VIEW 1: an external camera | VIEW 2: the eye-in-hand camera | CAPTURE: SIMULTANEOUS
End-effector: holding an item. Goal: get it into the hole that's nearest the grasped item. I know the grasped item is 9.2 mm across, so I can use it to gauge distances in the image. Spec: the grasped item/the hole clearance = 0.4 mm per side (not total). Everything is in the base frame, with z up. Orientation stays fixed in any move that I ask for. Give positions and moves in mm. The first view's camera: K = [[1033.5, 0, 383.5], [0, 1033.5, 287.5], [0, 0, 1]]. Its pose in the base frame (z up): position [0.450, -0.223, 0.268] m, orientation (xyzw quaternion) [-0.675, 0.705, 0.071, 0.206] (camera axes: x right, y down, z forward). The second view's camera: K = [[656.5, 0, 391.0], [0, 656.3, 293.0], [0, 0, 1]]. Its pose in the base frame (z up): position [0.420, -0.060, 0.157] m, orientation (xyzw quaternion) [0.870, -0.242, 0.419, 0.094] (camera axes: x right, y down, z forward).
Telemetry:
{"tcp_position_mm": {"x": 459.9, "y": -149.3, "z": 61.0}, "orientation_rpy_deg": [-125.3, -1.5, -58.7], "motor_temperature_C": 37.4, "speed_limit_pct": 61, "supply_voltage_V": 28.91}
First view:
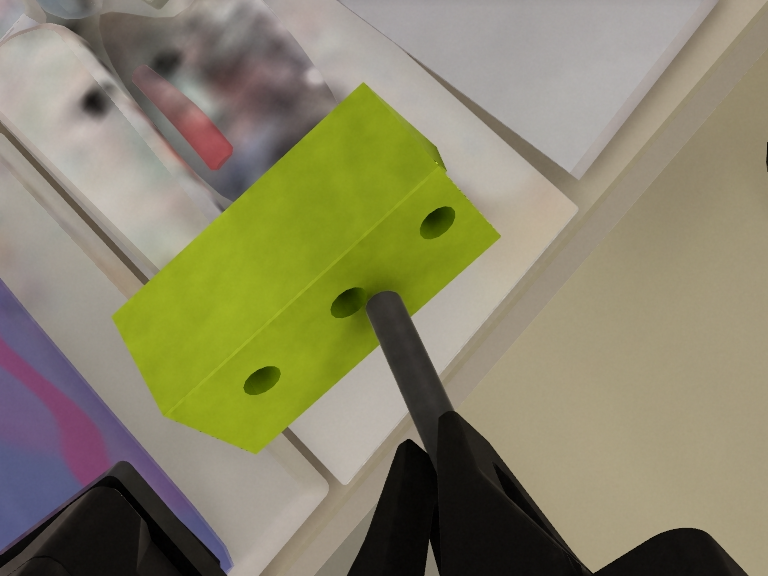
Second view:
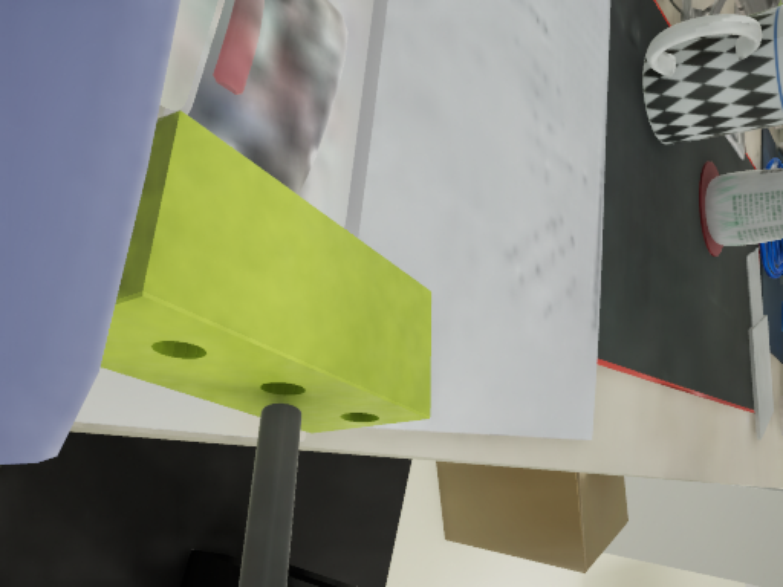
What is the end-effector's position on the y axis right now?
-149.3
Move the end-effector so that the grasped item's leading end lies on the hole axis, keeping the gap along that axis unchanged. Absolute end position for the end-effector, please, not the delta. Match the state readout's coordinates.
{"x": 457.3, "y": -144.4, "z": 66.3}
